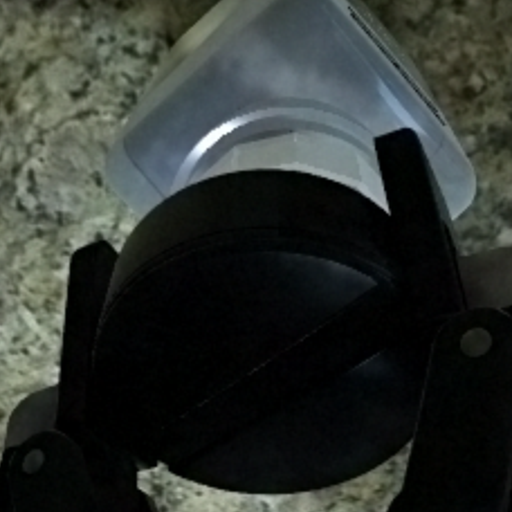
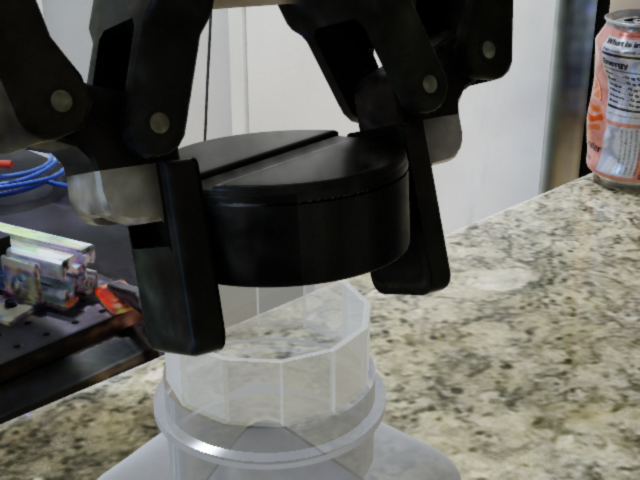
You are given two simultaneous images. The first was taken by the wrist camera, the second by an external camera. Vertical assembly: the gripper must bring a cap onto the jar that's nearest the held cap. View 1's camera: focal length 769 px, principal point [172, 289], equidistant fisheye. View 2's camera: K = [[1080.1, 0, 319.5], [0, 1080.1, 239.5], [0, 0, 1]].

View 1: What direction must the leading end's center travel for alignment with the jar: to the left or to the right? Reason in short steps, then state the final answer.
Leading end at [268, 305], jar at [291, 277]
Gap along the axis ≈ 17.5 mm
Pushed straight on, it lands at [271, 255]
Its miss has a component of 20.8 px to the left
Scale that way ≈ 5.27 px/mm
Offset = 20.8 / 5.27 = 3.9 mm
Answer: Right

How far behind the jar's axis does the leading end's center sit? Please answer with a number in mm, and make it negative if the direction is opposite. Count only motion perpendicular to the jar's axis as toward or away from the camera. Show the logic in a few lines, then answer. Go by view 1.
View 1: leading end at [268, 305], jar at [291, 277]
View 2: leading end at [286, 246], jar at [267, 310]
Let g be the gap along the axis, d the offset away from view 1's camera, and s the offset to the right in view 1
s ≈ -3.9 mm
In view 1 it looks 4.6 mm out along the axis: 0.5 g + 0.86 d + 0.02 s = 4.6
In view 2 it looks 13.6 mm out along the axis: 0.89 g + 0.46 d - 0.06 s = 13.6
Solving: g = 17.5 mm, d = -4.7 mm
Answer: -4.7

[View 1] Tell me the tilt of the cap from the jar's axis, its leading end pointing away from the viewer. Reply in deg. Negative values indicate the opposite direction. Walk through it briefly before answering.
If it were straight, the cap would be seen about 32° from end-on
It's seen about 39° from end-on
Its rear end leans 39 - 32 = 7° away from the viewer, so its leading end points toward the viewer
Answer: -7

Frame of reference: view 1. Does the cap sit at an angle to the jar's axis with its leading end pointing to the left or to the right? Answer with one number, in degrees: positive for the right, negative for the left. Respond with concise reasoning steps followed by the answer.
Leading end at [268, 305]
20 mm back along its center line: [266, 389]
If it were straight, that would be at [263, 377]
The difference has a component of 3.7 px to the right
At about 6.75 px/mm, that's 3.7 / 6.75 = 0.5 mm
Its rear end leans asin(0.5 / 20) = 1° that way, so its leading end points to the left
Answer: -1

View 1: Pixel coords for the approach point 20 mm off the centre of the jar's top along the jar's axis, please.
[290, 337]

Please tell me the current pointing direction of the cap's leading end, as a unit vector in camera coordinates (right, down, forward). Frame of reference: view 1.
[0.10, -0.61, 0.78]

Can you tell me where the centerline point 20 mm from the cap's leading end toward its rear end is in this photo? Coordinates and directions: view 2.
[281, 156]

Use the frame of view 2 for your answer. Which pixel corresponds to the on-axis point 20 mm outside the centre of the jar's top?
[265, 228]

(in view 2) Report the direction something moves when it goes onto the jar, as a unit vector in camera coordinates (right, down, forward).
[0.00, 0.92, 0.40]

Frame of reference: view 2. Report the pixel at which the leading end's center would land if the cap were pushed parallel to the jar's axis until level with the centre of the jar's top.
[287, 318]
